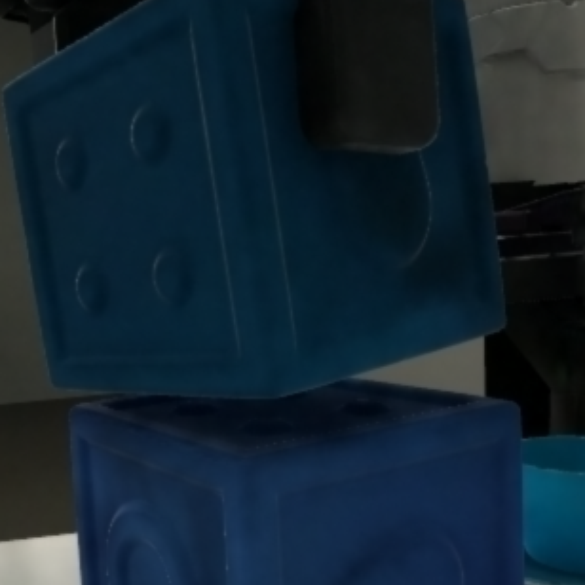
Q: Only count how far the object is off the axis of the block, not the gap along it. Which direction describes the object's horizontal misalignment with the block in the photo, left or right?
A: Left
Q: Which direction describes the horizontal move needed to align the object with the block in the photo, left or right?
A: Right
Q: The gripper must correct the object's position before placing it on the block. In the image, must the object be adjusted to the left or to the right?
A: To the right
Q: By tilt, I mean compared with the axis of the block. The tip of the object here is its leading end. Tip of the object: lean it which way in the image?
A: Left
